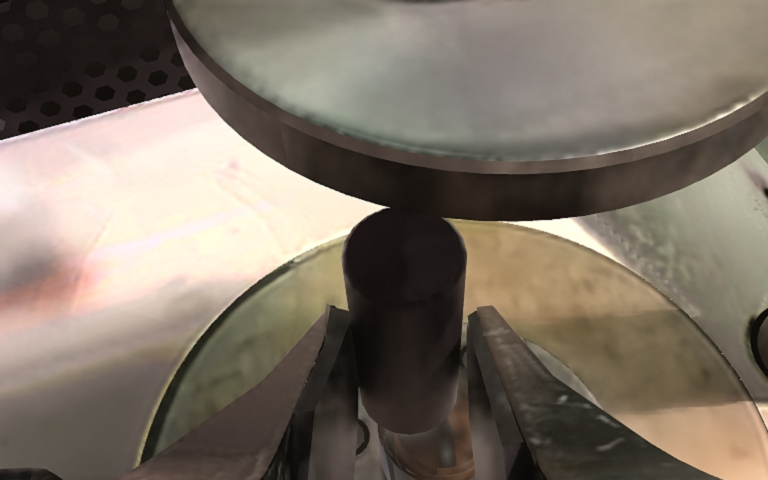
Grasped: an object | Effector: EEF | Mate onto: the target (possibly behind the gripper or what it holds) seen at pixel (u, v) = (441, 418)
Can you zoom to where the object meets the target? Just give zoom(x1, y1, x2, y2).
zoom(260, 80, 660, 480)
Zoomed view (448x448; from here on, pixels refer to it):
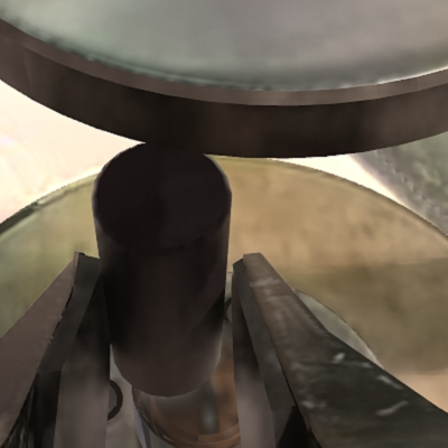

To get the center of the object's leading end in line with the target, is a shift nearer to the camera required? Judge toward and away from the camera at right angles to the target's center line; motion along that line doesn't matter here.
Yes

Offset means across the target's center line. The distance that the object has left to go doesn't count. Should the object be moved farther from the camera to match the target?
No

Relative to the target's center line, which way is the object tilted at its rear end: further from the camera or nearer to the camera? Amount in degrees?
Further, 0.2°

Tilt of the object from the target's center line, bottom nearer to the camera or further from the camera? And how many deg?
Nearer, 0.2°

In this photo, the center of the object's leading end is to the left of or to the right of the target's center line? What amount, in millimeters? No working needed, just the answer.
Left, 6.2 mm

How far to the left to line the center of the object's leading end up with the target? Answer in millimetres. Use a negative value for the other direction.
-6.2
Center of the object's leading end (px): (166, 347)
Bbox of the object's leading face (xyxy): [112, 299, 221, 399]
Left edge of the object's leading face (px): (112, 346)
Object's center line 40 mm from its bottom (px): (161, 214)
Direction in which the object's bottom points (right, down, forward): [0.04, 0.58, 0.81]
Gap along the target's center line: 5.8 mm
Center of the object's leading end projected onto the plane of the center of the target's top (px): (167, 362)
